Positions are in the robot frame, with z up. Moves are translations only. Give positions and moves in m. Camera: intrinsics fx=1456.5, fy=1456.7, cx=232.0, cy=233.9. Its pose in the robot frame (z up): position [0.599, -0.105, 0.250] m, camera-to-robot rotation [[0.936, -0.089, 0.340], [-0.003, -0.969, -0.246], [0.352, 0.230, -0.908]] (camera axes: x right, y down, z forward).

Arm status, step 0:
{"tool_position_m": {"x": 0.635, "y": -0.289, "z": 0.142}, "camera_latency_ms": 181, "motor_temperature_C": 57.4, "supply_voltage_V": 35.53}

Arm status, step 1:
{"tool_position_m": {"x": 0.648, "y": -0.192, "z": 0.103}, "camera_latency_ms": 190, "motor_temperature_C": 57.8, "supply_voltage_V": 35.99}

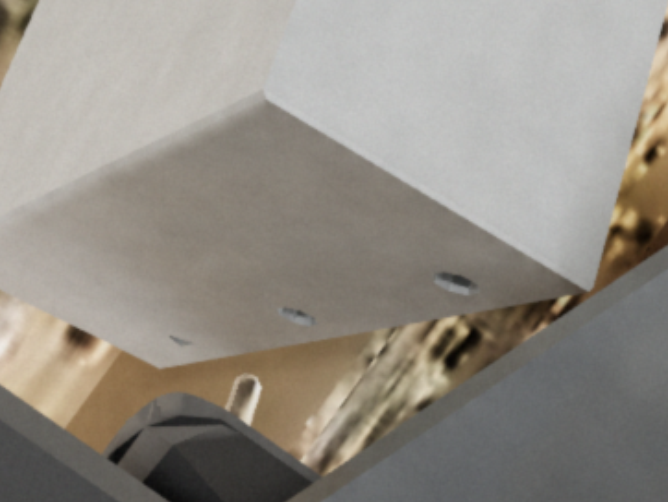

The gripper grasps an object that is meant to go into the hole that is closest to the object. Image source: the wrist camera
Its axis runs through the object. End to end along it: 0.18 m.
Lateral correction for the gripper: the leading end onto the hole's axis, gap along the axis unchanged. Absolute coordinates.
{"x": 0.649, "y": -0.188, "z": 0.111}

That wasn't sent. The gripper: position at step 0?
{"x": 0.635, "y": -0.289, "z": 0.142}

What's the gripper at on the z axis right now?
0.103
